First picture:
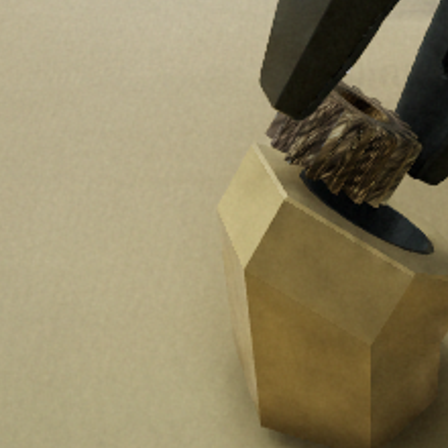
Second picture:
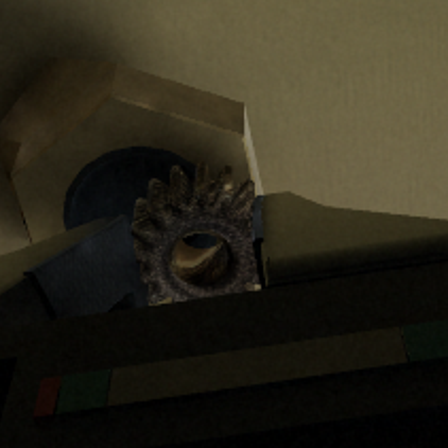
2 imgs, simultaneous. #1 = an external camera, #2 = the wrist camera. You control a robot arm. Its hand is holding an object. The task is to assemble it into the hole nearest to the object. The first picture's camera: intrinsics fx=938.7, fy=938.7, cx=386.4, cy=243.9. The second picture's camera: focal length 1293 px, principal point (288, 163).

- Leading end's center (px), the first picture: (327, 166)
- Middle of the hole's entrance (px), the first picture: (367, 210)
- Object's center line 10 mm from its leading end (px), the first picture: (361, 110)
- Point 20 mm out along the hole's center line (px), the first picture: (435, 98)
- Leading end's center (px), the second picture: (202, 225)
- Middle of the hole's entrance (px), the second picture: (142, 217)
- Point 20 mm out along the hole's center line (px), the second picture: (133, 287)
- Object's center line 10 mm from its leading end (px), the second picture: (200, 255)
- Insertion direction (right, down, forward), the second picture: [-0.04, -0.45, 0.89]
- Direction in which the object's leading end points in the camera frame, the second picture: [-0.04, -0.38, 0.92]
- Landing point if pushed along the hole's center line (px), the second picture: (202, 214)
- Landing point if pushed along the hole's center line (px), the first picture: (316, 185)
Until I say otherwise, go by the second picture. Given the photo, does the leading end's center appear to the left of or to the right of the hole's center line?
Right
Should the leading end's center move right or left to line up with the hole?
Left
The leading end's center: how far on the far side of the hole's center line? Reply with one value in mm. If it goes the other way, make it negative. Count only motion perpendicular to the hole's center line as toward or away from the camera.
-1.3
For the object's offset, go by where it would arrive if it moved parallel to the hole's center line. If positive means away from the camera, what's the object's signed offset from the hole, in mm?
-1.3 mm
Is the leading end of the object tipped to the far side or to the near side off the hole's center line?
Far side
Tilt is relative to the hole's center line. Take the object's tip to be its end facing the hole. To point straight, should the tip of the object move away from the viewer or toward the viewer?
toward
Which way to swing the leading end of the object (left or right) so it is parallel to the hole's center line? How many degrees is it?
Left, 1°
